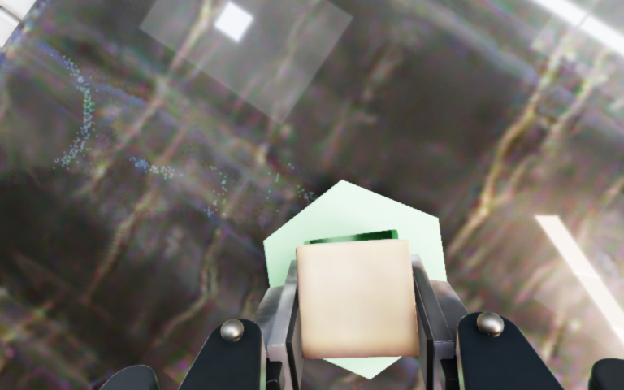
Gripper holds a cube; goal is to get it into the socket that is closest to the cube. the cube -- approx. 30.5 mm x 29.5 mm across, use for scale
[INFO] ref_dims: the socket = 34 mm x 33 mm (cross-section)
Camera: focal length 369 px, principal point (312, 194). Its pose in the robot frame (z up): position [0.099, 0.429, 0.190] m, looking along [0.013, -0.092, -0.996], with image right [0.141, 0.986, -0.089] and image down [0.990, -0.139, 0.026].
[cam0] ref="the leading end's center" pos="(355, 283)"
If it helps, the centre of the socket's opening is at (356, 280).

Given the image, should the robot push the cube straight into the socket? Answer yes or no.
No. Tilt the cube's back end 8 degrees down in the image, pivoting on its leading end. Turn it 4 degrees counterclockwise, as seen from its back end. Then slide it straight in.
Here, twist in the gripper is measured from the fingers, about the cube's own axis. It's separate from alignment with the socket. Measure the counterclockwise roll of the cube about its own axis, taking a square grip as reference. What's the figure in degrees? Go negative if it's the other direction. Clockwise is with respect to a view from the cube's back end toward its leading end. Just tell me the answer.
0
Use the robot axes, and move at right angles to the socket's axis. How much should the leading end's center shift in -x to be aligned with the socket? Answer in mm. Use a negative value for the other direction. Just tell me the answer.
0.3
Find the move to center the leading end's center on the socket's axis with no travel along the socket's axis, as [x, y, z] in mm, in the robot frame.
[-0.3, 0.2, 0.0]
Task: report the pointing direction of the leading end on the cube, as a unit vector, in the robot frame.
[0.14, 0.01, -0.99]
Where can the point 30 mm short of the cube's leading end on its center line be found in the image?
(355, 297)
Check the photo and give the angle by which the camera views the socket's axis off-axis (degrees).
15 degrees
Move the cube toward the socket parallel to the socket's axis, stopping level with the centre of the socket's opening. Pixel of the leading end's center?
(355, 281)
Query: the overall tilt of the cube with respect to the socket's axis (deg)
8 degrees
